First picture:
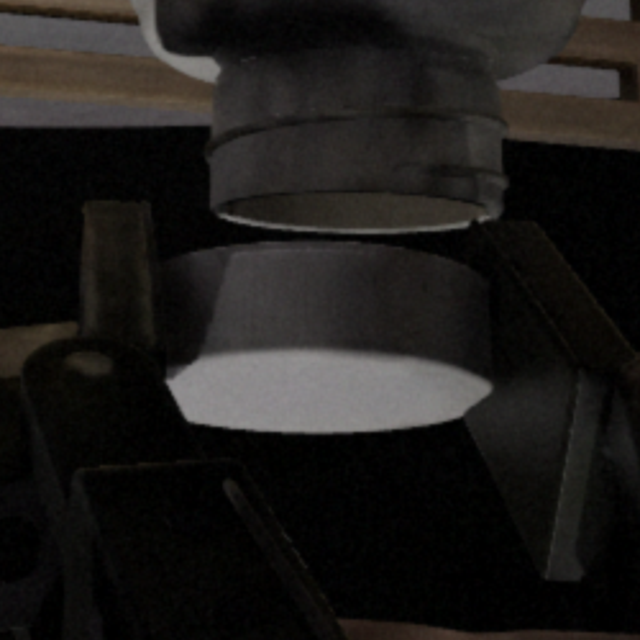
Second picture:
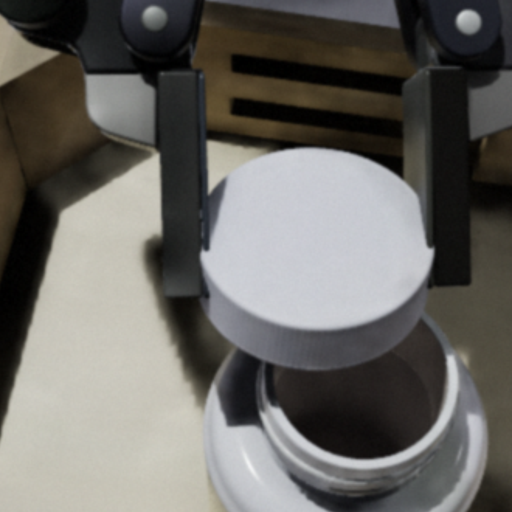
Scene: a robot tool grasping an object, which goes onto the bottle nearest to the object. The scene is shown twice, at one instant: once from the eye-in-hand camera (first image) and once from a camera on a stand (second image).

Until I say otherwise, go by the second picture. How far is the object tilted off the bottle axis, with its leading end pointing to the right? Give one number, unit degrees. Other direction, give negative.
3
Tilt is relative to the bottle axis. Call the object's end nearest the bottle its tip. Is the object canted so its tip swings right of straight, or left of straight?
Right
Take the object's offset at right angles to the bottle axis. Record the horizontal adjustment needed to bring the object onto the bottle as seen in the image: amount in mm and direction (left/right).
11.7 mm right
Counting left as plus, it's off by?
11.7 mm
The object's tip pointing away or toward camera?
toward
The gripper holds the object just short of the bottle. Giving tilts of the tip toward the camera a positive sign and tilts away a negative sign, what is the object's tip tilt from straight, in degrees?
+10°
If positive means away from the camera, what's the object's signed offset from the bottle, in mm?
+11.3 mm
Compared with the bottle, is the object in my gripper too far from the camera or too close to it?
It's too far from the camera.
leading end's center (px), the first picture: (303, 296)
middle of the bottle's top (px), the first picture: (353, 213)
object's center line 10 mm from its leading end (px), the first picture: (306, 385)
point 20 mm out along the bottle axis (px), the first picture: (354, 380)
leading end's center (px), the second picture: (313, 274)
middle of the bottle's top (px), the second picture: (361, 373)
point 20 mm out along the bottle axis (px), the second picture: (375, 325)
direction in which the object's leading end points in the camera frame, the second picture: [-0.09, 0.65, 0.75]
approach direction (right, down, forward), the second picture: [-0.11, 0.50, 0.86]
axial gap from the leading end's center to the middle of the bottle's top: 11.6 mm
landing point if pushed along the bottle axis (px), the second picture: (308, 304)
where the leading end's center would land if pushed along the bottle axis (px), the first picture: (304, 192)
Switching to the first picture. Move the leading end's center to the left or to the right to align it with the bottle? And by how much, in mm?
right, 5.7 mm
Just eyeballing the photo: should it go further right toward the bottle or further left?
It should go further right.
